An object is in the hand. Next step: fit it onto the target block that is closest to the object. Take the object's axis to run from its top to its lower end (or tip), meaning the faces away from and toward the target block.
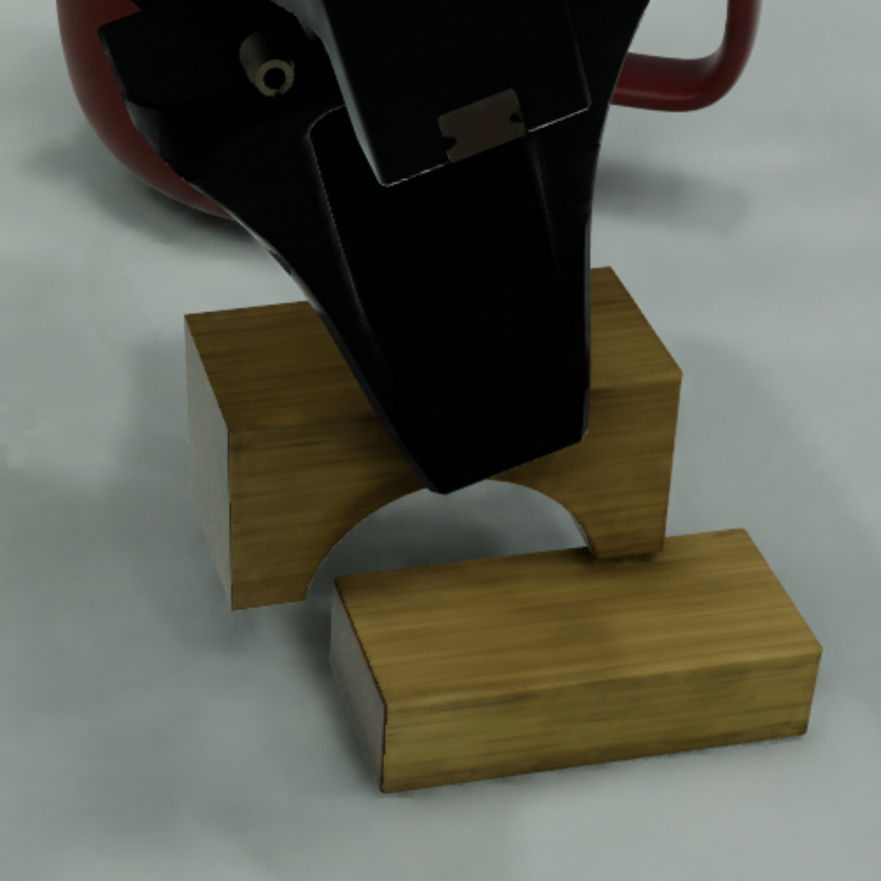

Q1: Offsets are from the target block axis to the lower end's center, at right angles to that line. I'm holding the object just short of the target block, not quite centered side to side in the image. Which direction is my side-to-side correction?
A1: Rightward.
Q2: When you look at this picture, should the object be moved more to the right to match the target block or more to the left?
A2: right
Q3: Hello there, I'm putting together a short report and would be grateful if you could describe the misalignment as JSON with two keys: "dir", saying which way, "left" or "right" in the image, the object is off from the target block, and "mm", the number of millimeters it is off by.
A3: {"dir": "left", "mm": 21.0}
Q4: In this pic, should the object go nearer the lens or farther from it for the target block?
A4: Nearer
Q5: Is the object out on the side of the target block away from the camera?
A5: Yes
